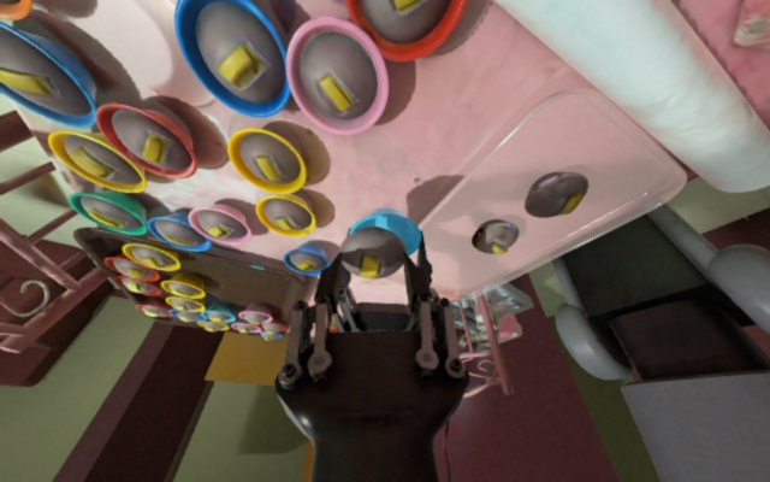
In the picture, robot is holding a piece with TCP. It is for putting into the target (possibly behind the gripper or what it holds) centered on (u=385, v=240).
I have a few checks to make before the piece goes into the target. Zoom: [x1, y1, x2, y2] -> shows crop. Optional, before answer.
[290, 170, 440, 320]
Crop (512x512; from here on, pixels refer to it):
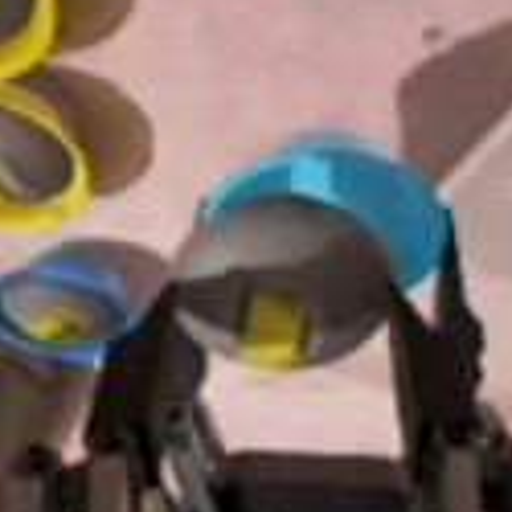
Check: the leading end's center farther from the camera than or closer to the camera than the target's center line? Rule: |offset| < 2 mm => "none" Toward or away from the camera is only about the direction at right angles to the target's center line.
closer
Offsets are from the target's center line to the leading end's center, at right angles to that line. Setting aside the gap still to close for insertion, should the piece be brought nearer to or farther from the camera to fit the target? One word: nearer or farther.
farther
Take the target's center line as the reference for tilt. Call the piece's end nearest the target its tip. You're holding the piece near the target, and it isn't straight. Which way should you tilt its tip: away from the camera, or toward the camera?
toward
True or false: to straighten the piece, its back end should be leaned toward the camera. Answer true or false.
false
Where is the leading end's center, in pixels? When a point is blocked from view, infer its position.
[284, 248]
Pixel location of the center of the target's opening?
[324, 241]
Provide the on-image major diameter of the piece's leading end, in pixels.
143 px
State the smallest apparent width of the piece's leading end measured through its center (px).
111 px
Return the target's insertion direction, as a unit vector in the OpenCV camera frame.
[0.03, -0.78, 0.62]
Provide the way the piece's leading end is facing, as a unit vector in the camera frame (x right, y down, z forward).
[-0.04, -0.63, 0.78]
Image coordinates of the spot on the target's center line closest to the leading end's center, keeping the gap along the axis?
[323, 265]
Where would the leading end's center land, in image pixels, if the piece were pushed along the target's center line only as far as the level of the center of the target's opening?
[286, 223]
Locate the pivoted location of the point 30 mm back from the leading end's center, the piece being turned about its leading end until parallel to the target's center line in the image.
[277, 336]
